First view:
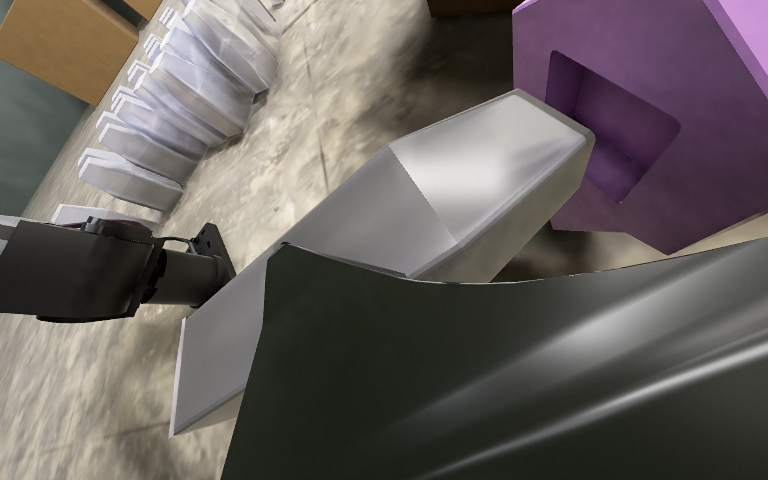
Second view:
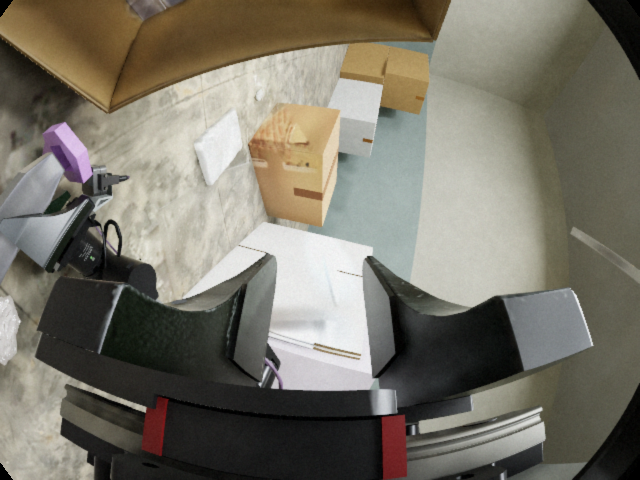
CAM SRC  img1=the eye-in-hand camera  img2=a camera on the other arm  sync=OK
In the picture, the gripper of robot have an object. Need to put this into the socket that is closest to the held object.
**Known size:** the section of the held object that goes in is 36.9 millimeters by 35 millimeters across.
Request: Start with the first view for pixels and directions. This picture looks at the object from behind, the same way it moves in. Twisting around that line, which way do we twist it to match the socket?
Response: Clockwise.
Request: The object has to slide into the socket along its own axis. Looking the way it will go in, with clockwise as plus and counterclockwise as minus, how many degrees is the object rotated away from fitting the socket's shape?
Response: -1.7°
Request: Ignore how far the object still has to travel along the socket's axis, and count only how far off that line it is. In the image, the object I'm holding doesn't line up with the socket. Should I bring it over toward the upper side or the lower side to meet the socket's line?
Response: lower
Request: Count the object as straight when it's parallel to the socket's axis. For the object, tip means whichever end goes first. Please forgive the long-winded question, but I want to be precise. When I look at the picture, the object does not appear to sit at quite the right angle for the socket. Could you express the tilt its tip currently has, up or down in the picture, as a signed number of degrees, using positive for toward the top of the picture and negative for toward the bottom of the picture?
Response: +4.4°
